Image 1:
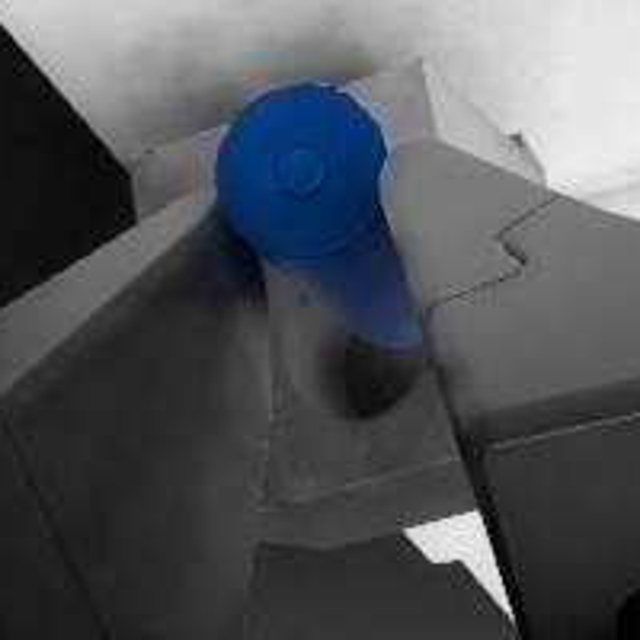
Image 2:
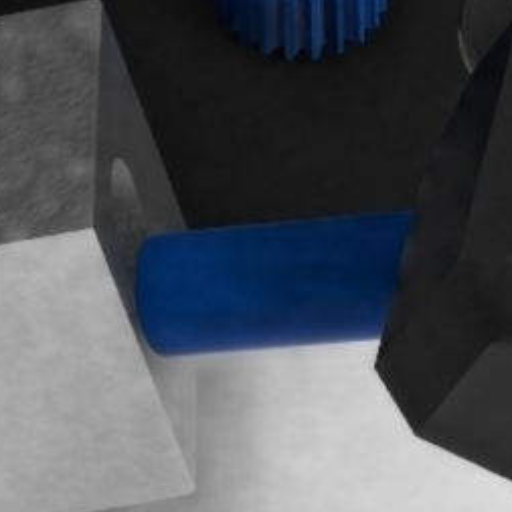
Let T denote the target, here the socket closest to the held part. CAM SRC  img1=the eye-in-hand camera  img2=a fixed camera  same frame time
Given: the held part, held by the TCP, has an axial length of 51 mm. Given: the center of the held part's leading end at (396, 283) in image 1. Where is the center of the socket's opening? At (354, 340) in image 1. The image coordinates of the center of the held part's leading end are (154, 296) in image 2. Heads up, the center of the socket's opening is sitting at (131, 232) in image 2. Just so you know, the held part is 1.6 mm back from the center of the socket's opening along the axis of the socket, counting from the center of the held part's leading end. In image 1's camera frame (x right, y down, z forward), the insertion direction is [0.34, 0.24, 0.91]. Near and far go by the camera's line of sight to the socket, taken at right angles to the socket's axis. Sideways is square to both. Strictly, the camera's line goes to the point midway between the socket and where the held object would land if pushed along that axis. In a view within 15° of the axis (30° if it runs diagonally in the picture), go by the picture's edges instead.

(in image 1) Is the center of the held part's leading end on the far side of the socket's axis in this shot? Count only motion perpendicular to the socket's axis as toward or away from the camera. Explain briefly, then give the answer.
Image 1: leading end at (396, 283), socket at (354, 340)
Image 2: leading end at (154, 296), socket at (131, 232)
Let g be the gap along the axis, d the offset away from image 1's camera, and s the offset downward in image 1
s ≈ -7.6 mm
In image 1 it looks -1.7 mm out along the axis: 0.41 g + 0.91 d + 0.05 s = -1.7
In image 2 it looks 1.2 mm out along the axis: 0.98 g + 0.2 d - 0.01 s = 1.2
Solving: g = 1.6 mm, d = -2.2 mm
So: No

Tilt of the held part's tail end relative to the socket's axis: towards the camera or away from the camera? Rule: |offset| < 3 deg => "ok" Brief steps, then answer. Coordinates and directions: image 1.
Leading end at (396, 283)
50 mm back along its center line: (301, 168)
If it were straight, that would be at (178, 162)
The difference has a component of 105.3 px towards the camera
At about 10.9 px/mm, that's 105.3 / 10.9 = 9.7 mm
Its tail end leans asin(9.7 / 50) = 11° that way, so its leading end points away from the camera
So: Towards
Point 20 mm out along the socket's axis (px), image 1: (277, 307)
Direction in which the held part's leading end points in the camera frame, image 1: [0.14, 0.23, 0.96]
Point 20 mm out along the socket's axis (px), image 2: (298, 201)
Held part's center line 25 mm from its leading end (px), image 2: (355, 278)
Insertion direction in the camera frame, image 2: [-0.96, 0.18, 0.20]
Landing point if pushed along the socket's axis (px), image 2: (140, 298)
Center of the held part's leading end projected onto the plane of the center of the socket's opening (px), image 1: (402, 286)
